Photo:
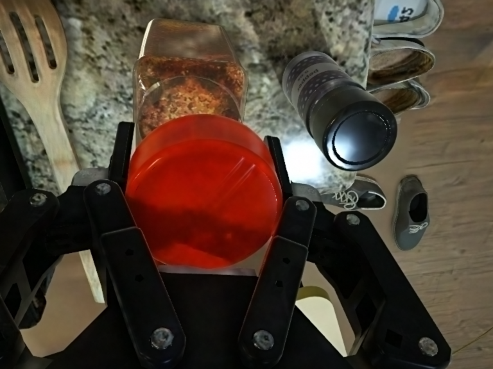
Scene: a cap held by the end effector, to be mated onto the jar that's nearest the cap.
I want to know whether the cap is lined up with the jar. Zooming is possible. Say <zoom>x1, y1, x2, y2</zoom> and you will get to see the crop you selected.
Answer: <zoom>50, 10, 320, 280</zoom>
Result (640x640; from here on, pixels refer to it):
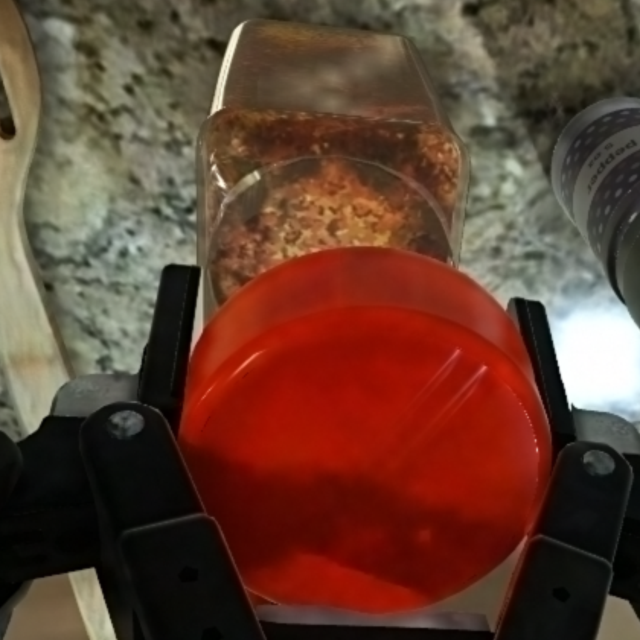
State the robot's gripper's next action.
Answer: Move the cap 4.1 mm to the left. Then push it straight on.
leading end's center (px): (362, 405)
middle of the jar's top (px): (334, 323)
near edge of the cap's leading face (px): (354, 244)
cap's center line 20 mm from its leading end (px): (368, 475)
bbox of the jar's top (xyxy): [197, 195, 465, 435]
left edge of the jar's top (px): (196, 329)
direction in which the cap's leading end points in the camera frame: [-0.13, -0.53, 0.84]
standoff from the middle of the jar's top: 31.7 mm
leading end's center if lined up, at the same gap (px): (337, 406)
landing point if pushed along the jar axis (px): (355, 322)
